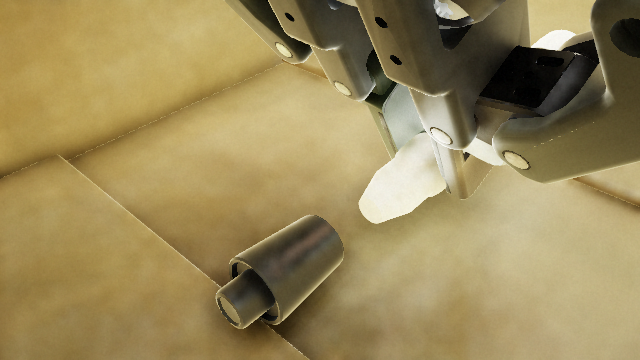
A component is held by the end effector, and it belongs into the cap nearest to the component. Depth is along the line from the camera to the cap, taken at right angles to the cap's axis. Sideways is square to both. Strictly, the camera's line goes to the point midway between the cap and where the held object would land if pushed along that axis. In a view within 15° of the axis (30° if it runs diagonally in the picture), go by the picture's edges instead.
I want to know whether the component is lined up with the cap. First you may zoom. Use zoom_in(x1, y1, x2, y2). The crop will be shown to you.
zoom_in(250, 100, 440, 290)
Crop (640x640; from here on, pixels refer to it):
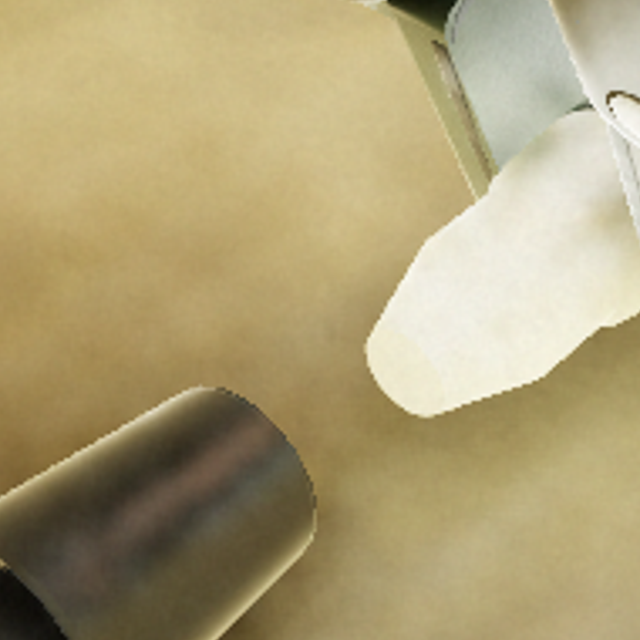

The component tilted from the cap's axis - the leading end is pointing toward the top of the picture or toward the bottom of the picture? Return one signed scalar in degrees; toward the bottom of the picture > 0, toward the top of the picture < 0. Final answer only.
1

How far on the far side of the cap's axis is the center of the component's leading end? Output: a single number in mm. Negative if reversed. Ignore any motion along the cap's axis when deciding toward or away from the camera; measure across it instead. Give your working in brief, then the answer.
Leading end at (404, 373), cap at (241, 472)
Gap along the axis ≈ 15.3 mm
Pushed straight in, it lands at (273, 475)
Its miss has a component of 23.8 px nearer to the camera
Scale that way ≈ 7.04 px/mm
Offset = 23.8 / 7.04 = 3.4 mm
=> -3.4

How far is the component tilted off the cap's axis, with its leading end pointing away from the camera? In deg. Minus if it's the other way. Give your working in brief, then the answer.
Leading end at (404, 373)
20 mm back along its center line: (558, 247)
If it were straight, that would be at (552, 258)
The difference has a component of 12.7 px nearer to the camera
At about 8.2 px/mm, that's 12.7 / 8.2 = 1.5 mm
Its rear end leans asin(1.5 / 20) = 4° that way, so its leading end points further from the camera
=> 4
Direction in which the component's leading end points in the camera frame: [-0.70, 0.50, -0.51]
